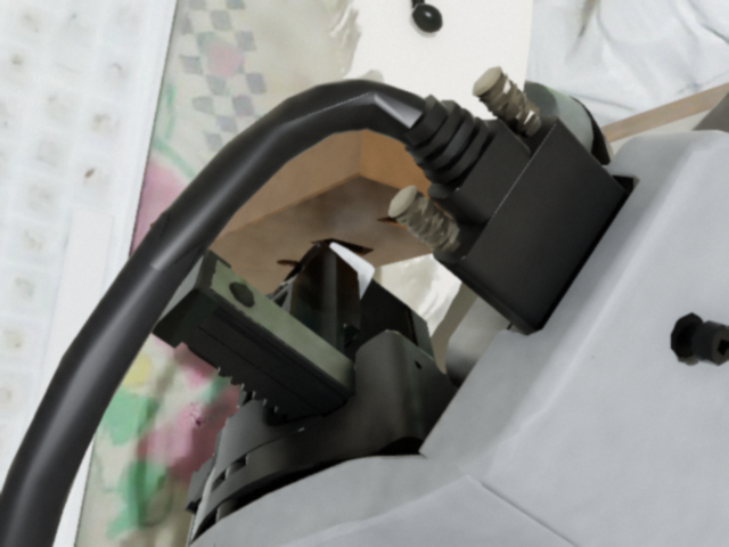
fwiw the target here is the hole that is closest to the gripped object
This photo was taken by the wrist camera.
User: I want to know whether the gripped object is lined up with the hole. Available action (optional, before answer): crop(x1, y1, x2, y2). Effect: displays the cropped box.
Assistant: crop(270, 160, 450, 340)
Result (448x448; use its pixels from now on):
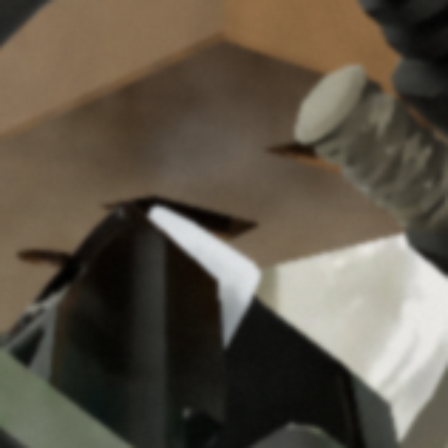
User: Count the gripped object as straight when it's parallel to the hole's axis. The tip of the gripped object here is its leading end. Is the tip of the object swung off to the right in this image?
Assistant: Yes.
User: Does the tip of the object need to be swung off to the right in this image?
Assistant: No.
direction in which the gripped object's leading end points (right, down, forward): [0.41, -0.87, 0.26]
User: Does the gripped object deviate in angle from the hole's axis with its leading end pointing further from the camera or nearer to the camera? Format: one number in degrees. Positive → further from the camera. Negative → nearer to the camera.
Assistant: 3
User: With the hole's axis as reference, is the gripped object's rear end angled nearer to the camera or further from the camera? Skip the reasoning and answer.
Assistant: nearer
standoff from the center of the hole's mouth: 4 mm
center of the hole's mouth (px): x=186, y=217
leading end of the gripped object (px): x=216, y=235
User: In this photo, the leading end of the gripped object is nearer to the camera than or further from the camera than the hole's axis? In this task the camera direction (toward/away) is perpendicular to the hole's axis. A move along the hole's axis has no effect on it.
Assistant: nearer
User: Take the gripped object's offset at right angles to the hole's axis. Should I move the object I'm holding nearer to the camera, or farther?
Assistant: I should move it farther.
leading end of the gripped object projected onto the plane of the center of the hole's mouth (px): x=220, y=201
